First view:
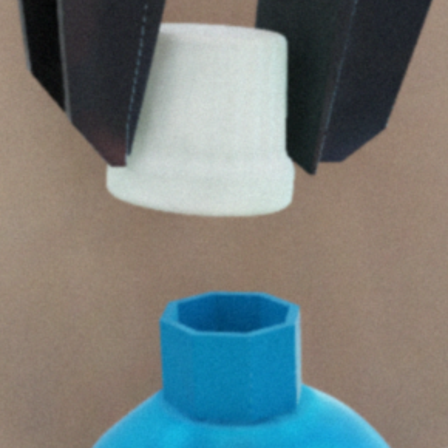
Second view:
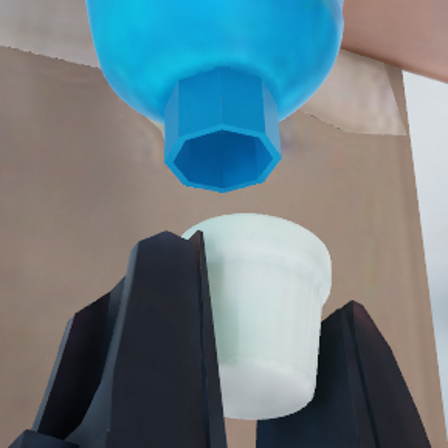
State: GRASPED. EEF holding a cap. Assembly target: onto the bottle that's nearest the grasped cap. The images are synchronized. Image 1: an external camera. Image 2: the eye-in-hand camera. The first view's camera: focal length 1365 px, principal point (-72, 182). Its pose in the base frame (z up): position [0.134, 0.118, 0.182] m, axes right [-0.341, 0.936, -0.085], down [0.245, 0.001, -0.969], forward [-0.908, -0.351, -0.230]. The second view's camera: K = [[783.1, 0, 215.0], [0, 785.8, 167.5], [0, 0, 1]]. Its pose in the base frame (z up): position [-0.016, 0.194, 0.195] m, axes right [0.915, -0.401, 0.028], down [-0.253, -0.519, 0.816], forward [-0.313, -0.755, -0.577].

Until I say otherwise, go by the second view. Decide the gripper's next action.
Swing the cap's rear end 6 degrees right and 5 degrees away from the camera, pivoting on its leading end. Shift the cap 4 mm left and 2 mm towards the camera. Then push it straight on.
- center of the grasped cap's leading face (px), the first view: (197, 197)
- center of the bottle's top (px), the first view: (229, 313)
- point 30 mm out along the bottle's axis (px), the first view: (222, 111)
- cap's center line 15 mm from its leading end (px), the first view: (205, 92)
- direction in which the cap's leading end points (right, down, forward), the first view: [-0.04, 0.98, 0.21]
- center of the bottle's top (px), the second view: (223, 160)
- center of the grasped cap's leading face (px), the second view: (251, 257)
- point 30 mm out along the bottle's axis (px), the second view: (229, 318)
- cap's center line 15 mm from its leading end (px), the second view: (247, 339)
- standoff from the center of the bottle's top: 18 mm
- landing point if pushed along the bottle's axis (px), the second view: (246, 166)
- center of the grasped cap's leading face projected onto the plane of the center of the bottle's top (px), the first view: (202, 318)
